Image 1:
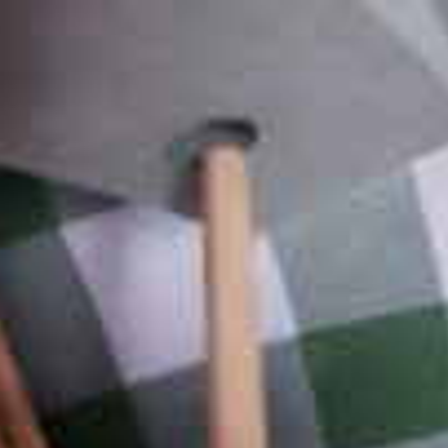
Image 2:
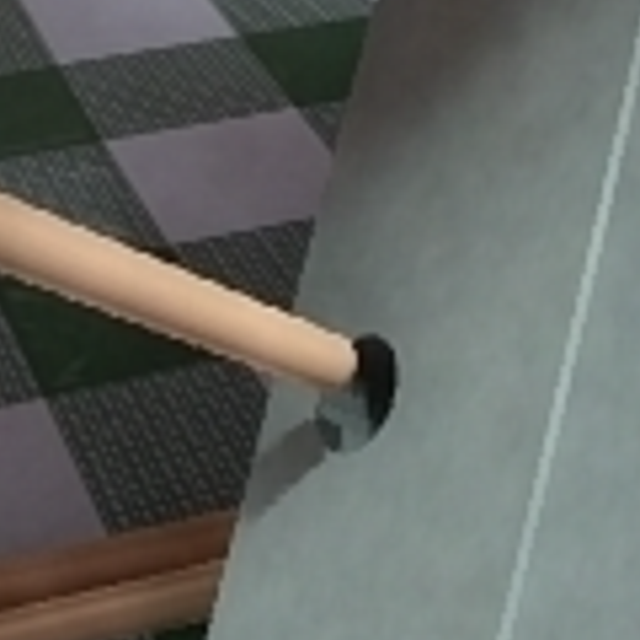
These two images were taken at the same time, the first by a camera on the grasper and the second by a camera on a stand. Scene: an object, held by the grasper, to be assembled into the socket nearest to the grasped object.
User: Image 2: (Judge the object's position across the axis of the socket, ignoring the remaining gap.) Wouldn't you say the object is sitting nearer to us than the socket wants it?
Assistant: Yes

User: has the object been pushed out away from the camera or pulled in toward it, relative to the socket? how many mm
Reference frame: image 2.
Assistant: pulled in toward the camera, 1.4 mm

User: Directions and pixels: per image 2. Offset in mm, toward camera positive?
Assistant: 1.4 mm

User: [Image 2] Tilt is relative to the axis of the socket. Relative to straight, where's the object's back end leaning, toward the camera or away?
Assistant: It's leaning away from the camera.

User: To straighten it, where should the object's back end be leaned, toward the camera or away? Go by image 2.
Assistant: It should be leaned toward the camera.

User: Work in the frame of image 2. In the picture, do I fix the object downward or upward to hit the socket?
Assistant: Fix it downward in the picture.

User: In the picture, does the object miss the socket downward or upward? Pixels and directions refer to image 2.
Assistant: It misses upward in the picture.

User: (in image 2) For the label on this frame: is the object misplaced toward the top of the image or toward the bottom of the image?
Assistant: Top
